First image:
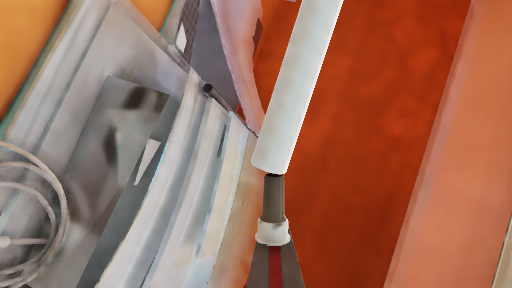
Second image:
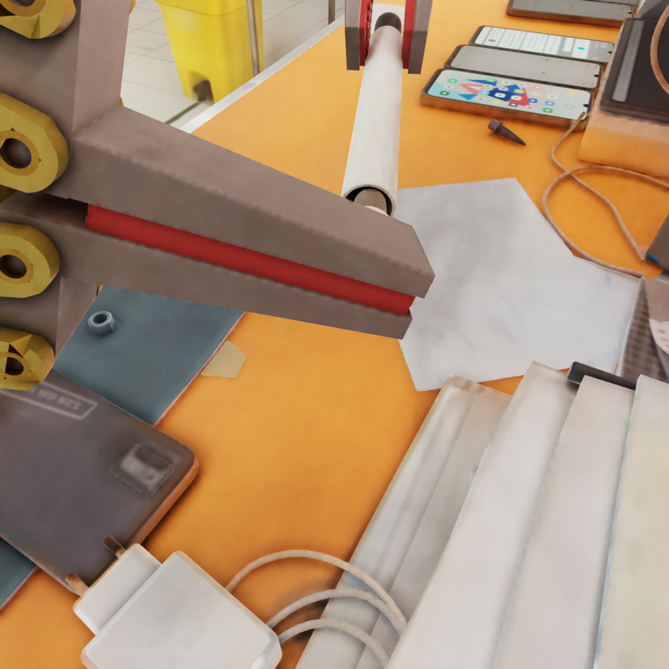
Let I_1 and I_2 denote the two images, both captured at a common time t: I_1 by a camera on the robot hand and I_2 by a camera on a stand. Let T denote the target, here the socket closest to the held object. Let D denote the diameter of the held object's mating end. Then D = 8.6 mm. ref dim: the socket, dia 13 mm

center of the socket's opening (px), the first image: [268, 166]
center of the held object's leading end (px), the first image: [274, 174]
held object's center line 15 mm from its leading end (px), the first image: [273, 210]
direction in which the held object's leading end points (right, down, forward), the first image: [0.02, -0.99, -0.14]
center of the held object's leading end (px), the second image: [370, 203]
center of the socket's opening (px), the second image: [367, 208]
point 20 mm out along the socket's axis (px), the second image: [361, 258]
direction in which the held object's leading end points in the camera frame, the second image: [0.10, -0.55, 0.83]
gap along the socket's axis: 2.6 mm
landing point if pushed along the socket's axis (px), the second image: [370, 197]
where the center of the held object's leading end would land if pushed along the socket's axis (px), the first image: [276, 169]

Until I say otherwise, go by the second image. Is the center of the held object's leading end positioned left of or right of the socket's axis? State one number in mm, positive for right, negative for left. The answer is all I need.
0.5

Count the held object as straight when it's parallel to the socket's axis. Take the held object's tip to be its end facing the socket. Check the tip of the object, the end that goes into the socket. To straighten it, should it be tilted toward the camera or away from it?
Toward the camera

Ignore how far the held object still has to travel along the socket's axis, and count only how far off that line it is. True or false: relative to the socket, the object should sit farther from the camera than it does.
True

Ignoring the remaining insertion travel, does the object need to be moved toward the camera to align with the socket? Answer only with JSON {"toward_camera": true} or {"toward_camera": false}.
{"toward_camera": false}

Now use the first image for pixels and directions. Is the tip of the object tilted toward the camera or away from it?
away

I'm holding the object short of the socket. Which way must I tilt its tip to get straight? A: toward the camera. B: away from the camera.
A

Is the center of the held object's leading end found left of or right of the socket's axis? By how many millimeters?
3.3 mm right

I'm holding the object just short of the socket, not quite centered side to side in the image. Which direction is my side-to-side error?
Rightward.
